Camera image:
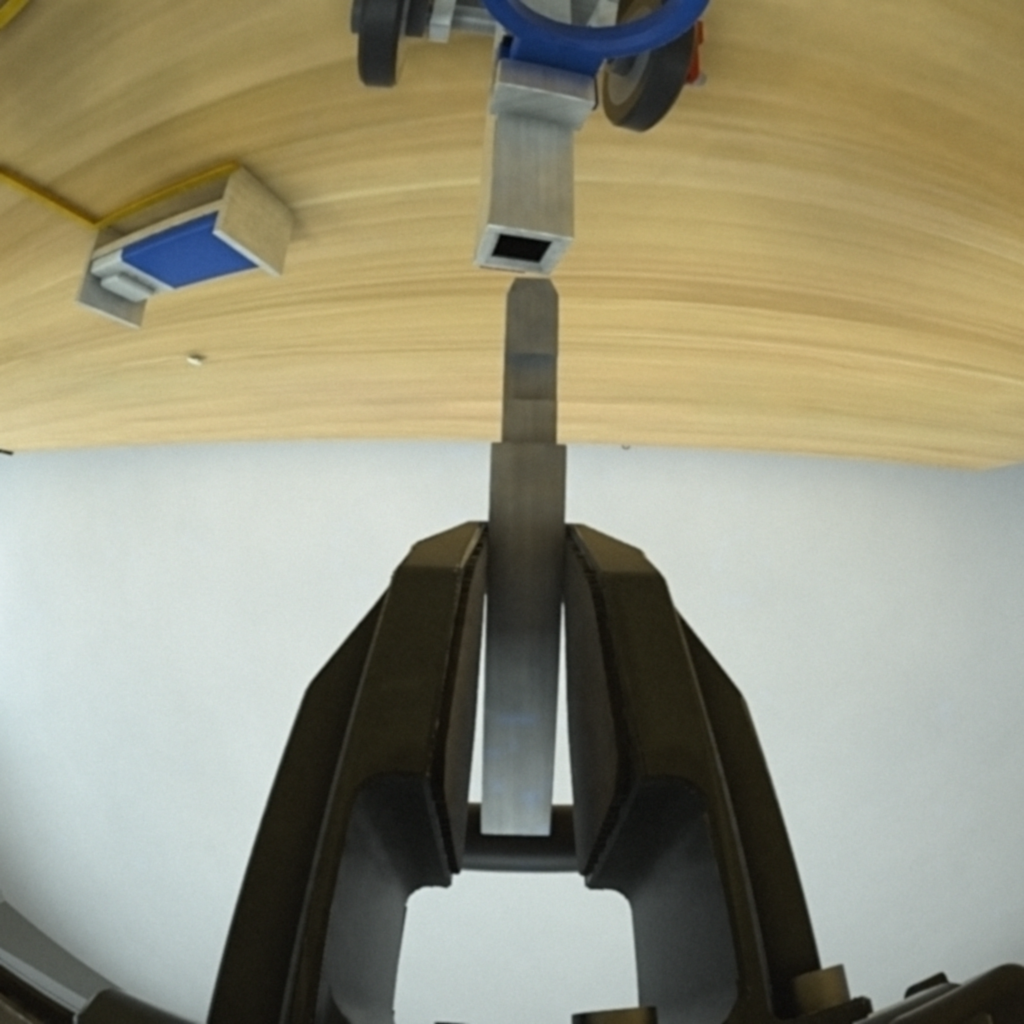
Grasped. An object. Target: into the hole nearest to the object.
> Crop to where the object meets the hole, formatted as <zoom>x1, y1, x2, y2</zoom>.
<zoom>420, 220, 670, 470</zoom>
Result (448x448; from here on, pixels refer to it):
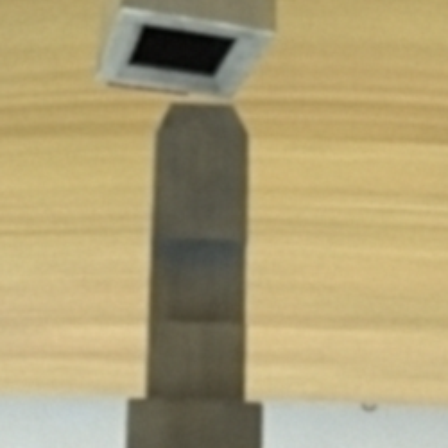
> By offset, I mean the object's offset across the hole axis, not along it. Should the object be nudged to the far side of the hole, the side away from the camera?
No
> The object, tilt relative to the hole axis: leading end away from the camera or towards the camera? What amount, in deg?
0°
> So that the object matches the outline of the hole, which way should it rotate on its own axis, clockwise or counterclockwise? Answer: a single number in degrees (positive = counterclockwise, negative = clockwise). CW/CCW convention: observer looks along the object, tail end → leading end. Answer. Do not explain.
-13
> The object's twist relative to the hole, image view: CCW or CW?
CCW
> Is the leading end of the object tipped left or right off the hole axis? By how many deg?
left, 1°
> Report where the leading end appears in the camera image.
(201, 115)
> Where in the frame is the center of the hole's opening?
(181, 58)
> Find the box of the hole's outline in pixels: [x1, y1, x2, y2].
[121, 25, 245, 88]
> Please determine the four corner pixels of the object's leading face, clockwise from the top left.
(164, 98), (239, 101), (234, 132), (165, 129)
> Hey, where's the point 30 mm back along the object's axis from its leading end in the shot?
(193, 406)
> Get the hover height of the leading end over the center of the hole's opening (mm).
5.0 mm
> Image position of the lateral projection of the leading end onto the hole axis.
(179, 101)
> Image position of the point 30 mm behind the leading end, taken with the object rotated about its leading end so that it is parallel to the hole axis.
(189, 406)
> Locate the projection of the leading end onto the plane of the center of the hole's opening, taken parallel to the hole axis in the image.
(202, 73)
